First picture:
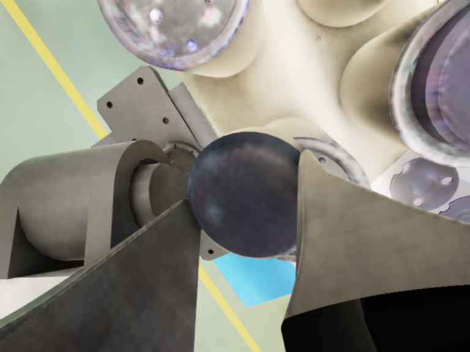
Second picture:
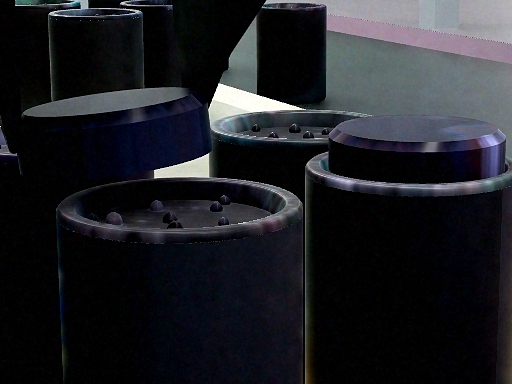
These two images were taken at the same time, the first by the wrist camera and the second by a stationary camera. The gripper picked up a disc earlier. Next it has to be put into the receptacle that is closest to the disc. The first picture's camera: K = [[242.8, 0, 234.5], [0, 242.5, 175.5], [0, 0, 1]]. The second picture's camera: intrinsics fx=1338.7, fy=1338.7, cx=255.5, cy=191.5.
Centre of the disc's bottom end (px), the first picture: (256, 188)
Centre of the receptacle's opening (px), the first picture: (297, 206)
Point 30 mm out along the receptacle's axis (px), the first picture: (302, 239)
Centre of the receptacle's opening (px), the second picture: (179, 202)
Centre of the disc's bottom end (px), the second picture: (117, 159)
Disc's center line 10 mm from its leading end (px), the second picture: (112, 127)
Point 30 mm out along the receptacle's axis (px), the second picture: (177, 100)
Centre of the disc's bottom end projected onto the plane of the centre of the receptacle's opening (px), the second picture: (118, 191)
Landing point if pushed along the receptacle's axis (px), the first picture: (257, 181)
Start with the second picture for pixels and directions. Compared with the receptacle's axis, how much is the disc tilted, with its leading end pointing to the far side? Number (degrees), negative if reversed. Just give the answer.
-2
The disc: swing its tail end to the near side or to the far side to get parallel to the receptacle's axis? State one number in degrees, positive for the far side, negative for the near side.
-2
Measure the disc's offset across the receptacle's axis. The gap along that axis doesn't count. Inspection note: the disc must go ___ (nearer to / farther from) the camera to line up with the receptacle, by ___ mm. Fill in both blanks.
Nearer to, 16.1 mm
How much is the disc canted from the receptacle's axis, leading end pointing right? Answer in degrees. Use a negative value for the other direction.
6
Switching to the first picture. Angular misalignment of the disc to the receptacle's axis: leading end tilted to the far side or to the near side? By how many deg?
Far side, 1°
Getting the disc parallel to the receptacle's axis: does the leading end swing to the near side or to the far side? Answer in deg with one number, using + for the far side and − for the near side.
-1
